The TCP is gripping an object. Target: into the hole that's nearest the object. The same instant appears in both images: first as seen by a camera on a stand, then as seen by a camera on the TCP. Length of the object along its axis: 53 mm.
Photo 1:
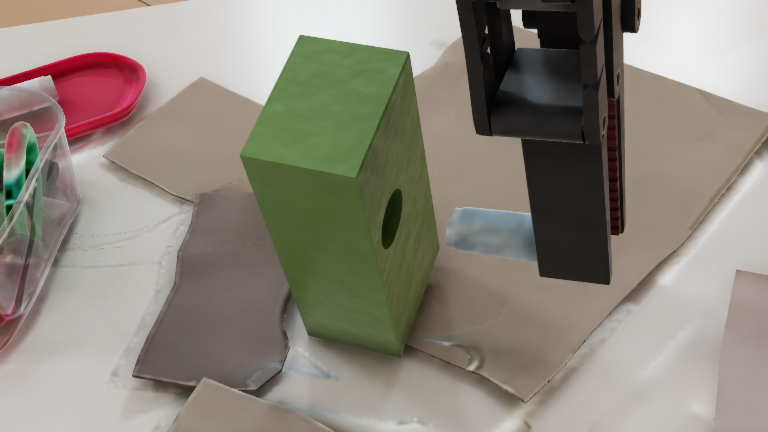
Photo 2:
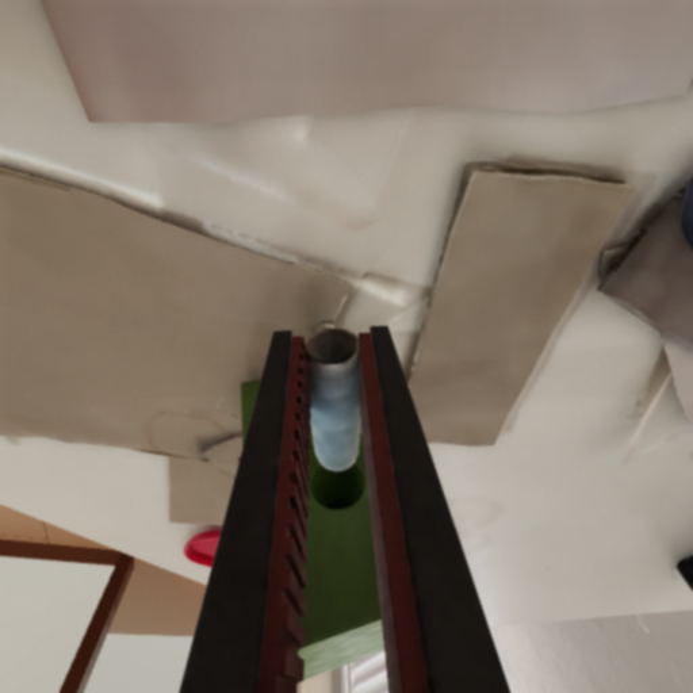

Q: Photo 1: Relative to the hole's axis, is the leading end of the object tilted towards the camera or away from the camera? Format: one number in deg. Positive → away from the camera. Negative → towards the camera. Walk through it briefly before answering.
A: If it were straight, the object would be seen about 77° from end-on
It's seen about 73° from end-on
Its back end leans 77 - 73 = 4° towards the camera, so its leading end points away from the camera
Answer: 4

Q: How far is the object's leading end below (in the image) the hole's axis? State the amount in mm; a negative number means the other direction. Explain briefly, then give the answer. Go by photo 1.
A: Leading end at [451, 227], hole at [392, 218]
Gap along the axis ≈ 21.6 mm
Pushed straight in, it lands at [391, 215]
Its miss has a component of 2.9 px up in the image
Scale that way ≈ 2.87 px/mm
Offset = 2.9 / 2.87 = 1.0 mm
Answer: -1.0

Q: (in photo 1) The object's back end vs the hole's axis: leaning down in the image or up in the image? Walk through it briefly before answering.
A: Leading end at [451, 227]
20 mm back along its center line: [507, 234]
If it were straight, that would be at [507, 239]
The difference has a component of 4.5 px up in the image
At about 2.97 px/mm, that's 4.5 / 2.97 = 1.5 mm
Its back end leans asin(1.5 / 20) = 4° that way, so its leading end points down in the image
Answer: up

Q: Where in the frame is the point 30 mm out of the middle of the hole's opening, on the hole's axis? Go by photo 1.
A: [475, 235]

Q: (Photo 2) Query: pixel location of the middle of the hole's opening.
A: [338, 483]

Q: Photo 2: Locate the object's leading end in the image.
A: [337, 454]

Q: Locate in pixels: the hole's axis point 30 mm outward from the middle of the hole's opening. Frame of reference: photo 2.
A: [335, 435]

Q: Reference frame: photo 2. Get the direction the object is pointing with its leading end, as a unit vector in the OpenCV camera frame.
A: [0.00, 0.73, 0.68]

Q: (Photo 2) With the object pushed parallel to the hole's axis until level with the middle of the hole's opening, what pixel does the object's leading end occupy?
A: [338, 487]
